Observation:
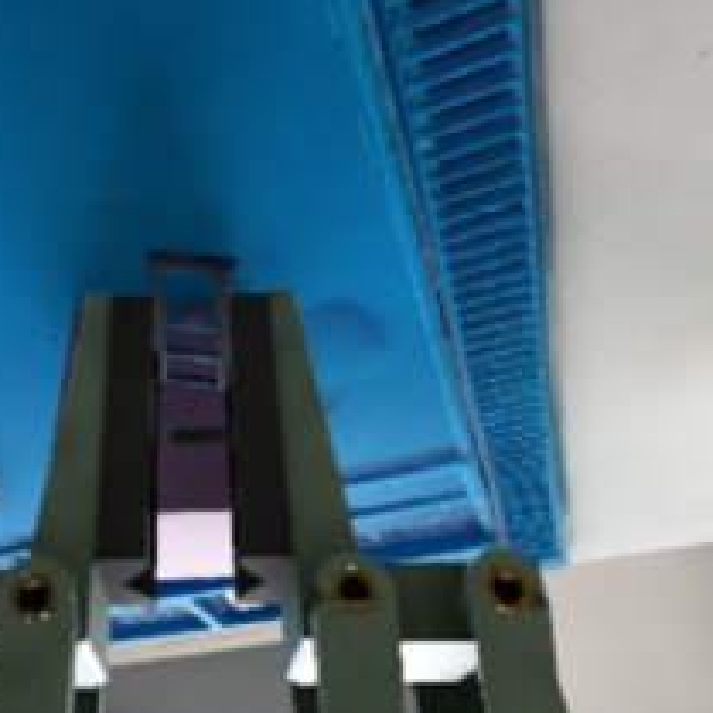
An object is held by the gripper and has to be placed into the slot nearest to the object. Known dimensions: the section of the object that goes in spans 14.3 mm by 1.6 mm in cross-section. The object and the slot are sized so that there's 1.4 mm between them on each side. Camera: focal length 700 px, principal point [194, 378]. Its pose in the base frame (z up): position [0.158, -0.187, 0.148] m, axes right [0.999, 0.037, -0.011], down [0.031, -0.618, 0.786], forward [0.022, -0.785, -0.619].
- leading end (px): [194, 381]
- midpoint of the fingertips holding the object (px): [191, 339]
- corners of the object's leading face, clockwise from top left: [163, 375], [227, 382], [226, 388], [161, 381]
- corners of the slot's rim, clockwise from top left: [169, 429], [236, 426], [237, 441], [169, 444]
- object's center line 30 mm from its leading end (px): [187, 286]
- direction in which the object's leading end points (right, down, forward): [0.04, 0.56, 0.83]
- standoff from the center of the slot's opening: 30.8 mm
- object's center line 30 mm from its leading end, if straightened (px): [177, 278]
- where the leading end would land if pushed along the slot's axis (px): [207, 458]

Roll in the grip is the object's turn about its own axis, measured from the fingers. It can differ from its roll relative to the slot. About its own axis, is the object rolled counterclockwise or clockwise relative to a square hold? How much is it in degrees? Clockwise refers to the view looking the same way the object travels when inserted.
clockwise, 10°

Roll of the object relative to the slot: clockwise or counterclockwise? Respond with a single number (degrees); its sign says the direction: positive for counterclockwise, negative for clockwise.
-9

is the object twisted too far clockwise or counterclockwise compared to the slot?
clockwise

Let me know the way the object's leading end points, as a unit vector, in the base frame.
[0.08, -0.99, -0.07]

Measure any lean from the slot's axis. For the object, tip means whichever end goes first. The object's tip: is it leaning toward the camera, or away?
away

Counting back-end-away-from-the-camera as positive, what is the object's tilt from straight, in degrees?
-5 degrees

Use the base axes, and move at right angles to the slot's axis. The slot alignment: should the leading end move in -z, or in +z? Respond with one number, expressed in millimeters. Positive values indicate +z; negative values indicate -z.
-6.9

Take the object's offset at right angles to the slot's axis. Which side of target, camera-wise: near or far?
Near.

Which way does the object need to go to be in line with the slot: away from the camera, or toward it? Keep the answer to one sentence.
It needs to go away from the camera.

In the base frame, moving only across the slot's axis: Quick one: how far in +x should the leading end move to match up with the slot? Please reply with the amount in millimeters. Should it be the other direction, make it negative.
-1.0

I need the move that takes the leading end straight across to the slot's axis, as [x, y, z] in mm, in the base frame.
[-1.0, -0.1, -6.9]
